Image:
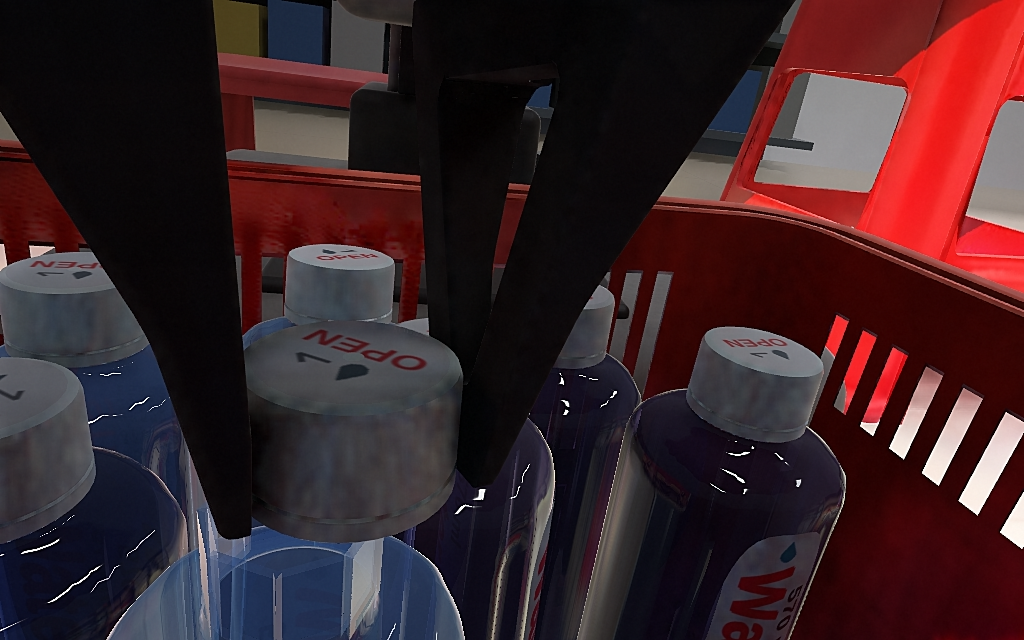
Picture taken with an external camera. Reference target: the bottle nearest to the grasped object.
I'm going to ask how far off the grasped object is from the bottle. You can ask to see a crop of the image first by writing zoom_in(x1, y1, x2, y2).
zoom_in(40, 100, 580, 640)
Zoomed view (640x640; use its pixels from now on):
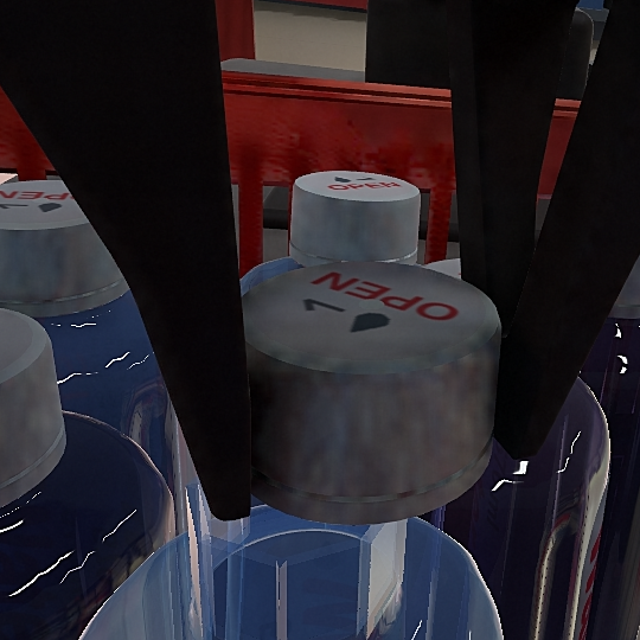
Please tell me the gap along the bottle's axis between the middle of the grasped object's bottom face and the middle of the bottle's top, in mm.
4.7 mm
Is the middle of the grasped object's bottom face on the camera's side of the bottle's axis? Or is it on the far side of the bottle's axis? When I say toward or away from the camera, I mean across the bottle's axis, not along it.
far side
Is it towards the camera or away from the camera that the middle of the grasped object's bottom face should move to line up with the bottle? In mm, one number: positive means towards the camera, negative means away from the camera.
2.2
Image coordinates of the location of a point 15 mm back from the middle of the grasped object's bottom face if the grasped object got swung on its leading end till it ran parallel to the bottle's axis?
(371,339)
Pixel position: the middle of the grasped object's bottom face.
(366,442)
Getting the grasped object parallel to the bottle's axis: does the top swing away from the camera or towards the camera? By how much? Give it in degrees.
towards, 1°
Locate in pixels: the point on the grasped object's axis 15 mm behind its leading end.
(370,338)
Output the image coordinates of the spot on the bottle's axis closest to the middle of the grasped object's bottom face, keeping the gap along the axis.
(300,455)
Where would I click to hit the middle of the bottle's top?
(300,486)
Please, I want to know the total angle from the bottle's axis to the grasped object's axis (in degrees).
1°
